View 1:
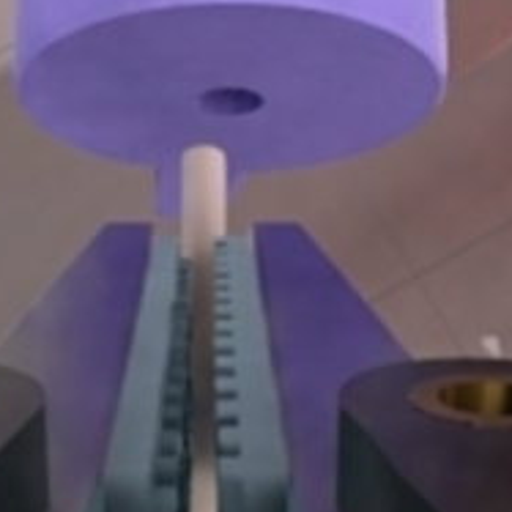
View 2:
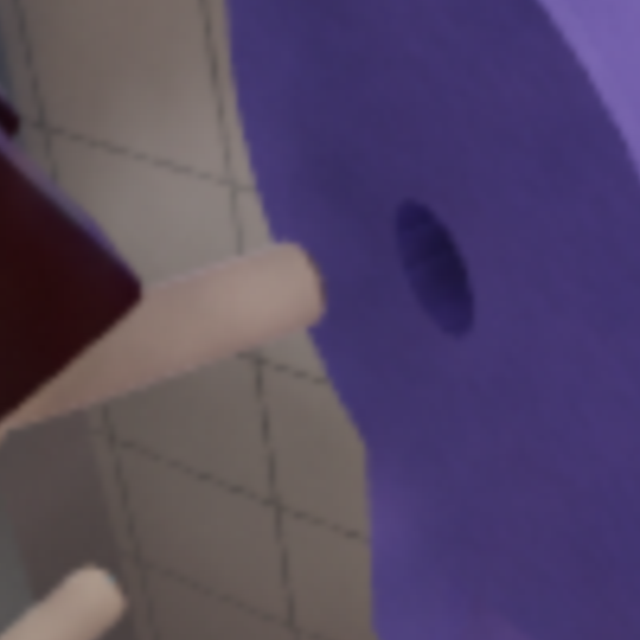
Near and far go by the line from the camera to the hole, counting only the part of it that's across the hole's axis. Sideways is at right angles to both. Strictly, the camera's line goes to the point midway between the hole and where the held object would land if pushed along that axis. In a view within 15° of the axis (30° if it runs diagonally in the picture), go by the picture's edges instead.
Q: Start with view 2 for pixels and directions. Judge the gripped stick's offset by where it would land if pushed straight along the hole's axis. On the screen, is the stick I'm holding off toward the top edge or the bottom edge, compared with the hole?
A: top
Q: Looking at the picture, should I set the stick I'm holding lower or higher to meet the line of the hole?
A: lower
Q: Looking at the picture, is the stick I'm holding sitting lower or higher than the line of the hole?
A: higher
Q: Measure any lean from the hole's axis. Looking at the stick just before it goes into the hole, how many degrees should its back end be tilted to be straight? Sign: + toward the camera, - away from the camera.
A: -3°
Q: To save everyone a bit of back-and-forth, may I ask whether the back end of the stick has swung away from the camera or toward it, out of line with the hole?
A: Toward
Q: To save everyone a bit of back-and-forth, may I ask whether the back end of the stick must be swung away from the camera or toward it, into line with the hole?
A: Away
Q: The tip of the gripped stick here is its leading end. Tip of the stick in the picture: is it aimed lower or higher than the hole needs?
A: lower
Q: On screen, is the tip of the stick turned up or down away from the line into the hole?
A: down
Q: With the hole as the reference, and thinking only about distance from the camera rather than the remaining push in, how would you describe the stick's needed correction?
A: Closer to the camera
